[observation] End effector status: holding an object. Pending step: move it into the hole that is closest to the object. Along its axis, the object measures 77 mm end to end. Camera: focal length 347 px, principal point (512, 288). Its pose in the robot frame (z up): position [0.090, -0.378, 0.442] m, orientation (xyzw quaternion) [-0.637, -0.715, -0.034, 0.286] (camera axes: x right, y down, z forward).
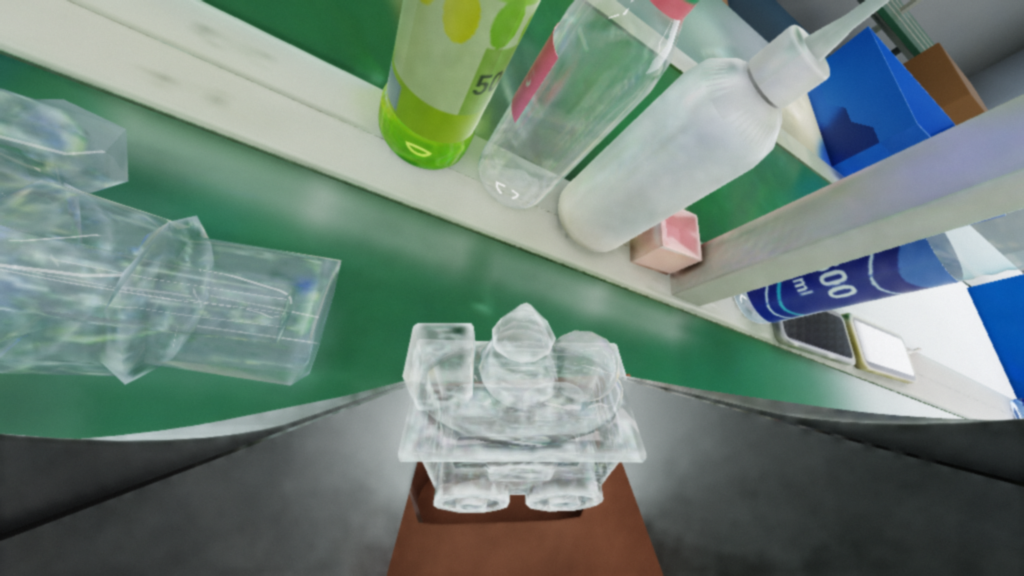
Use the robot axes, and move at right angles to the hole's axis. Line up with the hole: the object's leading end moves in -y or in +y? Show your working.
Move right ≈ -5.7 mm, along [-0.16, 0.89, 0.43]
Move away from the camera ≈ 0.3 mm, along [-0.82, 0.12, -0.55]
y: -5.7 × 0.89 + 0.3 × 0.12 = -5.0 mm
Answer: -y
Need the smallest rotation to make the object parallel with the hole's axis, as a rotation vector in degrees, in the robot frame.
[3, -9, -4]
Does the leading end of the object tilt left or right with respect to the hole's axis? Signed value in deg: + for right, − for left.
-2
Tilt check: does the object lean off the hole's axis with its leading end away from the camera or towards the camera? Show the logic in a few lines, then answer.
If it were straight, the object would be seen about 29° from end-on
It's seen about 18° from end-on
Its tail end leans 29 - 18 = 11° towards the camera, so its leading end points away from the camera
Answer: away
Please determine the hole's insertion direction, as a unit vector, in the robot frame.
[0.54, 0.44, -0.71]
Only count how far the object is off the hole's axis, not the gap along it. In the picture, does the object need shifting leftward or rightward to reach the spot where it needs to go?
It needs shifting leftward.
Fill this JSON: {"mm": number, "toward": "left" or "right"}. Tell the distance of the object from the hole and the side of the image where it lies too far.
{"mm": 5.7, "toward": "right"}
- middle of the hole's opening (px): (500, 464)
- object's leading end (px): (516, 457)
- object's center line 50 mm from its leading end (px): (516, 383)
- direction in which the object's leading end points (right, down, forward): [0.01, 0.70, 0.71]
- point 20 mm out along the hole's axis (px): (495, 431)
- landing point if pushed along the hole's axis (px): (516, 463)
